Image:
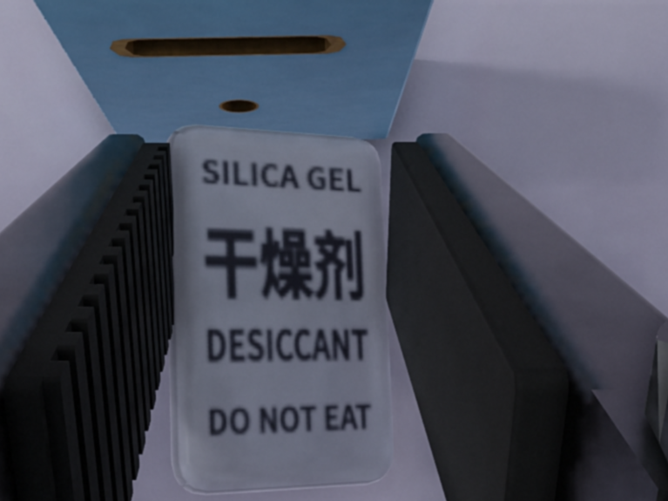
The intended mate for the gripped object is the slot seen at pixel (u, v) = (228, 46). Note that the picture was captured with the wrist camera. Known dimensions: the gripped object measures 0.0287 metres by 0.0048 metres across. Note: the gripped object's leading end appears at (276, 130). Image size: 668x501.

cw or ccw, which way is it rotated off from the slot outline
cw

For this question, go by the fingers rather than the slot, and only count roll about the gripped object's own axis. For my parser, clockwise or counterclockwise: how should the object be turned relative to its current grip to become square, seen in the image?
counterclockwise

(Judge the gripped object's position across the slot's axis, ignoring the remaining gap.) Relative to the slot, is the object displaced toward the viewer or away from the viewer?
Toward the viewer

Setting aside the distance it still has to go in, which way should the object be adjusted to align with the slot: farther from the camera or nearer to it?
Farther
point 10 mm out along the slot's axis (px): (230, 113)
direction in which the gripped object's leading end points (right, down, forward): [-0.04, -0.99, 0.10]
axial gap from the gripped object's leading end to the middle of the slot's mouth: 18 mm
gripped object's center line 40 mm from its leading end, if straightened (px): (285, 447)
